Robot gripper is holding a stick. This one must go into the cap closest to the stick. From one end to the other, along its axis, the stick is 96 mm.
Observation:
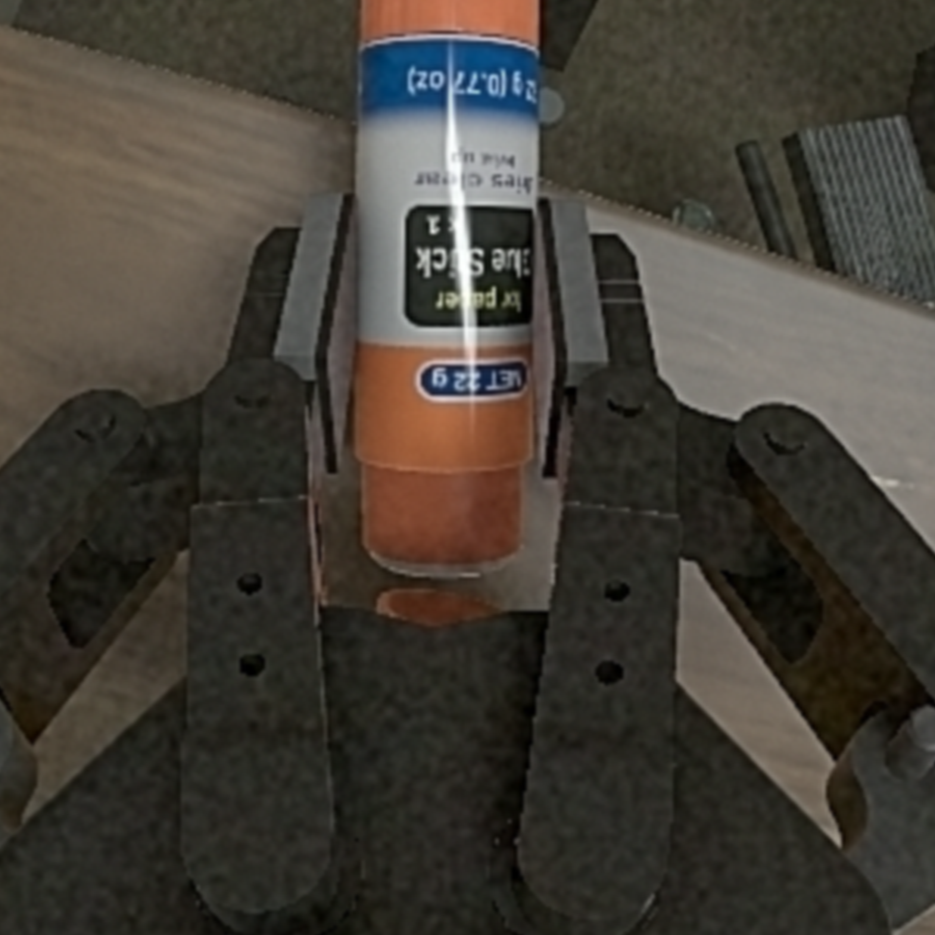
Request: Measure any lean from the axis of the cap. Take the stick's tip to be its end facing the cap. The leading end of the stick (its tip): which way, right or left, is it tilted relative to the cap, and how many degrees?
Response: Right, 11°
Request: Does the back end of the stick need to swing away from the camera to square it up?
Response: Yes
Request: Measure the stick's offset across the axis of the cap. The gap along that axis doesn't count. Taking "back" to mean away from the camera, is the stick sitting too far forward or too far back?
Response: too far forward
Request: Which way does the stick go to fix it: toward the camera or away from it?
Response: Away from the camera, 17.2 mm.
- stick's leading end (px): (442, 557)
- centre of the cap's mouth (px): (455, 614)
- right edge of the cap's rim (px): (525, 629)
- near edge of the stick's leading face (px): (437, 579)
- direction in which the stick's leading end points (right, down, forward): [-0.01, 1.00, 0.05]
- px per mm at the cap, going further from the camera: 1.5
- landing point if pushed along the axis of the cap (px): (424, 636)
